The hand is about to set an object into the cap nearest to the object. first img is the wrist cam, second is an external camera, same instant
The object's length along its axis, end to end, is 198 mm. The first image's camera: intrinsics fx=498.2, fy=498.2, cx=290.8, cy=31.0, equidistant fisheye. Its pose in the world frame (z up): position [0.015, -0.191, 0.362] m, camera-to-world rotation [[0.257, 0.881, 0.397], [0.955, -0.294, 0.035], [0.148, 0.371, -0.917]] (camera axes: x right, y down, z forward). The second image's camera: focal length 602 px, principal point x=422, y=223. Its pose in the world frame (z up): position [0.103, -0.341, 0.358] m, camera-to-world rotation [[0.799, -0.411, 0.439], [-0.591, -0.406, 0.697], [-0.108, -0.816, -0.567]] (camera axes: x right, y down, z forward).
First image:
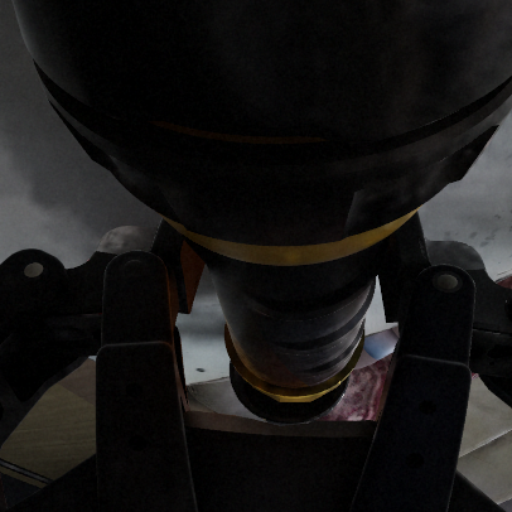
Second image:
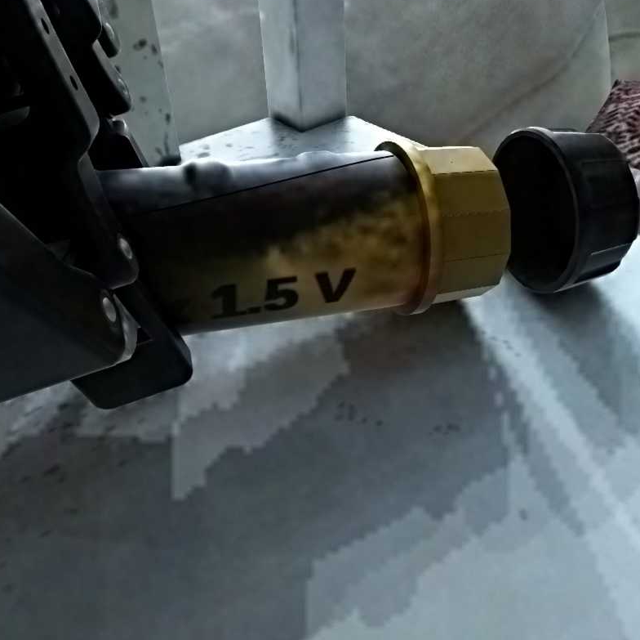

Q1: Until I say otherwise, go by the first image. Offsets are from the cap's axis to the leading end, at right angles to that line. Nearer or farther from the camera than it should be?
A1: farther

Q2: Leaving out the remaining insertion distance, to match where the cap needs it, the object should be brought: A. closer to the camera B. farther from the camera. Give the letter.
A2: A

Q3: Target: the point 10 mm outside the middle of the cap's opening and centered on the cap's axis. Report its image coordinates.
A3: x=289, y=361

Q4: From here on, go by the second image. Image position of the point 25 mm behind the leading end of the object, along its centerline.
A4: x=394, y=228

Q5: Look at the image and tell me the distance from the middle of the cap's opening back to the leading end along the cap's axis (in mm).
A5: 19

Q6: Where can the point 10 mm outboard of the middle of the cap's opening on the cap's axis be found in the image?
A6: x=500, y=215

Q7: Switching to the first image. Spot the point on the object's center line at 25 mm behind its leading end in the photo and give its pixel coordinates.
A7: x=294, y=332

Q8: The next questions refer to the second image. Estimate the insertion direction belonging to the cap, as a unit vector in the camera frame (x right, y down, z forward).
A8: [0.91, -0.14, 0.39]

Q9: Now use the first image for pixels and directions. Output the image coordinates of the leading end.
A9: x=295, y=350

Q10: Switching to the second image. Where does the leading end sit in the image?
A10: x=469, y=220

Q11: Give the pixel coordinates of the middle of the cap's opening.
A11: x=527, y=211

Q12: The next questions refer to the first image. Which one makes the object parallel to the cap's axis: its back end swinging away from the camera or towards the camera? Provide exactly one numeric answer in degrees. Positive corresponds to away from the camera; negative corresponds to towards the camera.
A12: 3.0

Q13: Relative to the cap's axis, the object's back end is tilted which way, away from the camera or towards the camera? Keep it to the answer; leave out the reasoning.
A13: Towards

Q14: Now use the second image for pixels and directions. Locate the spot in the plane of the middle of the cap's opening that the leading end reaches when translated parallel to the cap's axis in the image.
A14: x=522, y=212

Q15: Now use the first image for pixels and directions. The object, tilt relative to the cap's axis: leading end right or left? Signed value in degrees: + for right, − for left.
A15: 0.3

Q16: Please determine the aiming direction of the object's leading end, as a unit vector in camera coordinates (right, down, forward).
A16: [0.02, 0.79, 0.61]

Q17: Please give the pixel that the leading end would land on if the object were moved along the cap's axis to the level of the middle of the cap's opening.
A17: x=295, y=363

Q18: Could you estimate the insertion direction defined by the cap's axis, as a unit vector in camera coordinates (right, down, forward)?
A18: [0.01, 0.83, 0.56]

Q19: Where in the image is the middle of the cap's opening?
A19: x=289, y=367

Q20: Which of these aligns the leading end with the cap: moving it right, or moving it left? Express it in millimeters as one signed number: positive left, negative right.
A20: 2

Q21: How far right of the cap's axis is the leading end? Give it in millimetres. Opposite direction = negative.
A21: 2
